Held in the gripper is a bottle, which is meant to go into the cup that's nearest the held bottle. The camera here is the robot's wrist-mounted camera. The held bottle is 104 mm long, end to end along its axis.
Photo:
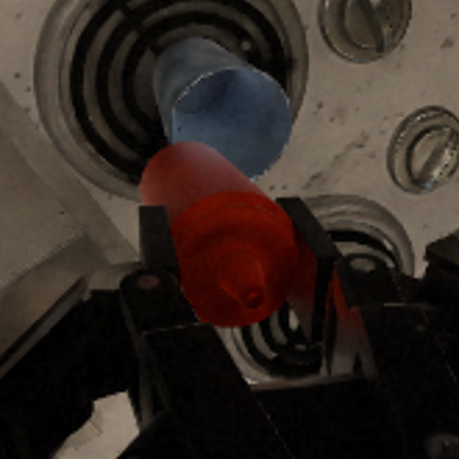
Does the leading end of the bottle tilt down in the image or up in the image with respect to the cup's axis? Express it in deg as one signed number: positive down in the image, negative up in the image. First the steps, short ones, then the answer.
Leading end at (186, 187)
50 mm back along its center line: (210, 225)
If it were straight, that would be at (226, 261)
The difference has a component of 34.6 px up in the image
At about 3.06 px/mm, that's 34.6 / 3.06 = 11.3 mm
Its back end leans asin(11.3 / 50) = 13° that way, so its leading end points down in the image
Answer: 13
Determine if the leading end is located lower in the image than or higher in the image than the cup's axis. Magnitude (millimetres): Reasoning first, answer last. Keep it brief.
Leading end at (186, 187), cup at (231, 129)
Gap along the axis ≈ 14.2 mm
Pushed straight in, it lands at (177, 170)
Its miss has a component of 39.2 px down in the image
Scale that way ≈ 2.51 px/mm
Offset = 39.2 / 2.51 = 15.6 mm
Answer: Lower, 15.6 mm
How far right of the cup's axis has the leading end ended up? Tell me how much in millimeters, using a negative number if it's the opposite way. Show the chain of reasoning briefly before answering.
Leading end at (186, 187), cup at (231, 129)
Gap along the axis ≈ 14.2 mm
Pushed straight in, it lands at (177, 170)
Its miss has a component of 51.8 px left
Scale that way ≈ 2.61 px/mm
Offset = 51.8 / 2.61 = 19.8 mm
Answer: -19.8
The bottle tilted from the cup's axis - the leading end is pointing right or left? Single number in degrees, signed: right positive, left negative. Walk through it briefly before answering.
Leading end at (186, 187)
50 mm back along its center line: (210, 225)
If it were straight, that would be at (226, 261)
The difference has a component of 17.6 px left
At about 3.39 px/mm, that's 17.6 / 3.39 = 5.2 mm
Its back end leans asin(5.2 / 50) = 6° that way, so its leading end points right
Answer: 6
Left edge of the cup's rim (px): (170, 131)
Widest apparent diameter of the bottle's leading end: 94 px
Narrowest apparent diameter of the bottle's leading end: 90 px
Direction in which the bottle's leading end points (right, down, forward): [-0.03, -0.21, 0.98]
